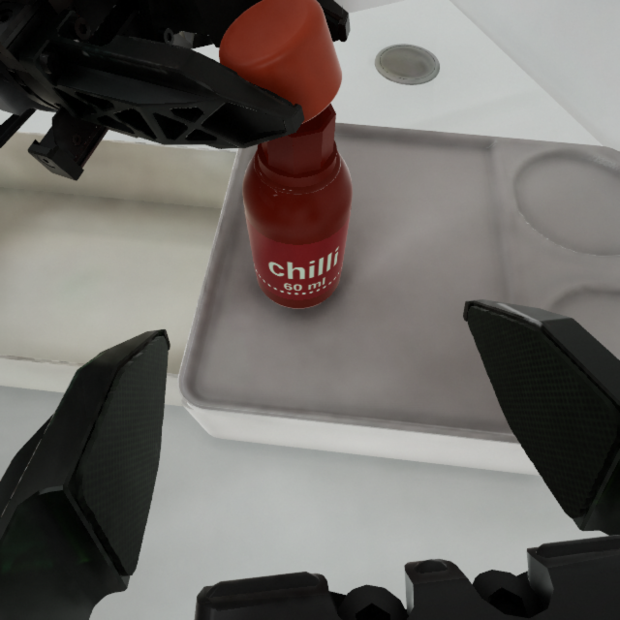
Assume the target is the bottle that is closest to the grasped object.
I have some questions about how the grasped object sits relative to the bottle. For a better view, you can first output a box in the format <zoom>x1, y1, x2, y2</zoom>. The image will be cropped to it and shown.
<zoom>160, 0, 370, 210</zoom>
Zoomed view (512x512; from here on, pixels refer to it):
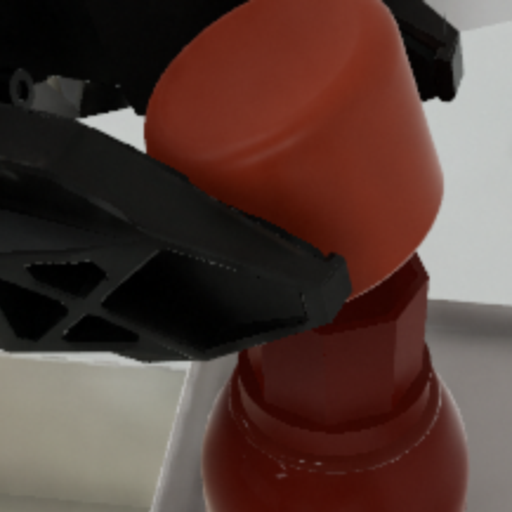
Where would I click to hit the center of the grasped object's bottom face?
(327, 223)
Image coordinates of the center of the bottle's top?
(335, 270)
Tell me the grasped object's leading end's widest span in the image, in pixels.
250
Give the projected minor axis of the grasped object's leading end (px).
150
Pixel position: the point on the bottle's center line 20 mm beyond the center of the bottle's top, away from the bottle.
(333, 116)
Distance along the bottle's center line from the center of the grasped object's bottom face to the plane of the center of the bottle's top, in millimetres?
8 mm
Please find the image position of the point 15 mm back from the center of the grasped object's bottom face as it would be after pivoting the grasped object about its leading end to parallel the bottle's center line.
(325, 99)
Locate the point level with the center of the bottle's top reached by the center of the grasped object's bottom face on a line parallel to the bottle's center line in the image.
(328, 278)
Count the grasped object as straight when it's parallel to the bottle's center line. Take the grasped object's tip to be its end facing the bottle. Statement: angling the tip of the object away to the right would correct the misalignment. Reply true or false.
false
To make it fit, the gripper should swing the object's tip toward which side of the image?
Left
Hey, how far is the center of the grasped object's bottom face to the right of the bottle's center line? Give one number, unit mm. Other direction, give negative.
-1
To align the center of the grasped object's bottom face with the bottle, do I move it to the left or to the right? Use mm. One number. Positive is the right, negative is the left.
+1
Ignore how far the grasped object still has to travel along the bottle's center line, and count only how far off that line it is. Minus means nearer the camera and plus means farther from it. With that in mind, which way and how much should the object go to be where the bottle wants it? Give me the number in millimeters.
+2 mm
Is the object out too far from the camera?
No
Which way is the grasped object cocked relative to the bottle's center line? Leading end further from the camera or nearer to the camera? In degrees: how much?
1° further
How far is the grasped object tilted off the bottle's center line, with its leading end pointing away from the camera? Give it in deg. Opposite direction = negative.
+1
